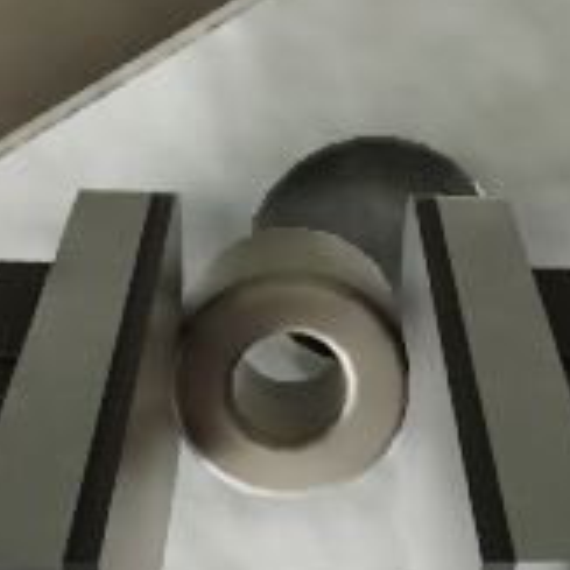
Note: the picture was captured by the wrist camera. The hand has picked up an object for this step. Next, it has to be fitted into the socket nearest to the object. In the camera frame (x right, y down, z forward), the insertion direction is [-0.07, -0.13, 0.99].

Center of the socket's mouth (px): (375, 264)
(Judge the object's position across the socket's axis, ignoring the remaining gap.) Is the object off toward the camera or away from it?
away
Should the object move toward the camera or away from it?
toward
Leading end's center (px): (290, 330)
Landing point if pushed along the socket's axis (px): (290, 321)
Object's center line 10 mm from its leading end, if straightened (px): (293, 374)
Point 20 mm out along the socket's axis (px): (401, 346)
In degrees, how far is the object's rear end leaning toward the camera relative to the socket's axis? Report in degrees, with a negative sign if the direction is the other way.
-4
